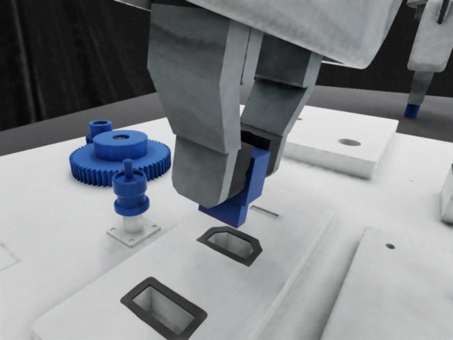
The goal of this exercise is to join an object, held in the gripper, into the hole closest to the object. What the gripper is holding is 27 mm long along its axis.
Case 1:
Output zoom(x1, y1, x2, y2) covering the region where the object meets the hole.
zoom(160, 150, 280, 270)
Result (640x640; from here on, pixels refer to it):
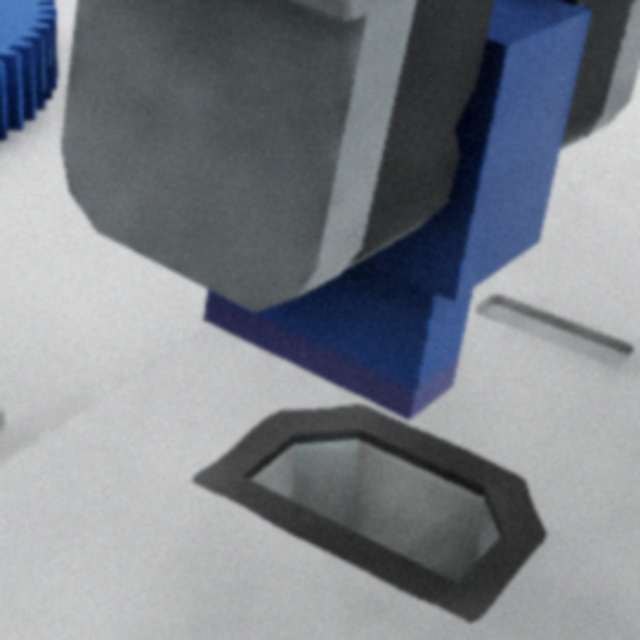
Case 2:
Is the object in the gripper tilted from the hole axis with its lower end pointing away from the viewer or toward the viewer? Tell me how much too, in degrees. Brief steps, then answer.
Lower end at (334, 347)
10 mm back along its center line: (357, 217)
If it were straight, that would be at (340, 219)
The difference has a component of 4.5 px away from the viewer
At about 7.28 px/mm, that's 4.5 / 7.28 = 0.6 mm
Its tail end leans asin(0.6 / 10) = 3° that way, so its lower end points toward the viewer
Answer: 3° toward
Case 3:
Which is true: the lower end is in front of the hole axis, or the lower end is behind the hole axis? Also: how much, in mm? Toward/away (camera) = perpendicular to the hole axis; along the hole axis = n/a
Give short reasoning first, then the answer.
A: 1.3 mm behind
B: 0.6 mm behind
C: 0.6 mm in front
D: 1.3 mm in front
Lower end at (334, 347), hole at (384, 491)
Gap along the axis ≈ 13.0 mm
Pushed straight in, it lands at (327, 499)
Its miss has a component of 11.7 px toward the viewer
Scale that way ≈ 8.93 px/mm
Offset = 11.7 / 8.93 = 1.3 mm
Answer: D
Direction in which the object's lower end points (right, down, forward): [-0.16, 0.92, 0.35]
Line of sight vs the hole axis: 51°
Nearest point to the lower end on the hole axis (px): (394, 340)
